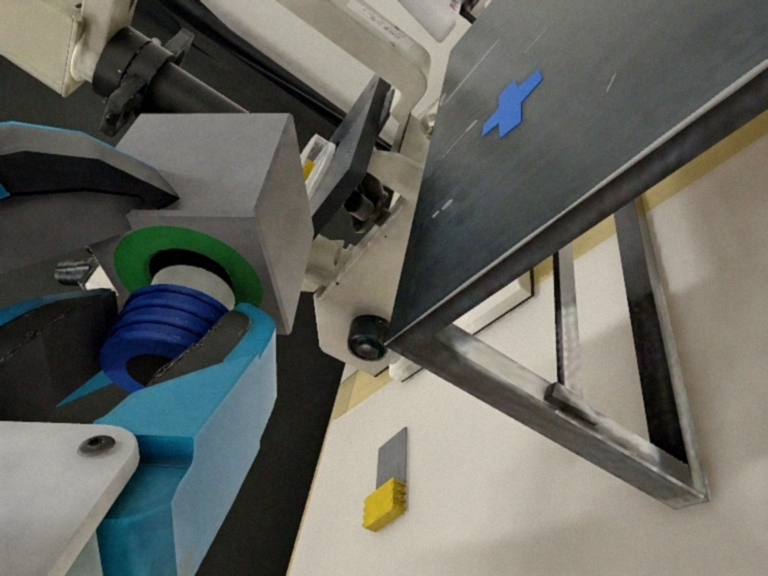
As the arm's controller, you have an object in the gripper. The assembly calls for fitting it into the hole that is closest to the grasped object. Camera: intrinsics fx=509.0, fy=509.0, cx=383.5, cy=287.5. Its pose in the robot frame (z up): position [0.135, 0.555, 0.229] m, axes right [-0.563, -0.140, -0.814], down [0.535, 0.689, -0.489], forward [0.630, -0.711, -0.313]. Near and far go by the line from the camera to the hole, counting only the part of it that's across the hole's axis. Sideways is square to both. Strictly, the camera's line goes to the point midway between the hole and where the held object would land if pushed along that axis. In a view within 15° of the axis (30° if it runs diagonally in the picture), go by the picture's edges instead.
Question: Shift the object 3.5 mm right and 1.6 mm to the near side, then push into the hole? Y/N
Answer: No. That move goes the wrong way. Shift the object 3.5 mm left and 1.6 mm to the near side. Then push it straight in.

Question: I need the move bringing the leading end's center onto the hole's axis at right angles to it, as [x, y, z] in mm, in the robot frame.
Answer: [-1.2, 0.4, 3.6]

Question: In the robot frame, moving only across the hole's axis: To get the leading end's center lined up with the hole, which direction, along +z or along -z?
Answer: +z

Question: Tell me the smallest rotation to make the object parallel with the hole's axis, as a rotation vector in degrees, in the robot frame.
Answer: [0, 0, -1]

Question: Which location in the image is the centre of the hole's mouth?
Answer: [189, 280]

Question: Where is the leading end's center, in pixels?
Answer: [194, 292]

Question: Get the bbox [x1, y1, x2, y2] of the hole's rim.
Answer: [144, 249, 233, 308]

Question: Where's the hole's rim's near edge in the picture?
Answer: [200, 254]

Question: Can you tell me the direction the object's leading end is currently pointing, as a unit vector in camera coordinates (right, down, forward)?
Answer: [0.04, -0.73, 0.68]

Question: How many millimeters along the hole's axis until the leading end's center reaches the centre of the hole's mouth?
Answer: 3.2 mm

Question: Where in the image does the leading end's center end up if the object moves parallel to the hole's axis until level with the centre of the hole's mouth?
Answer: [197, 286]
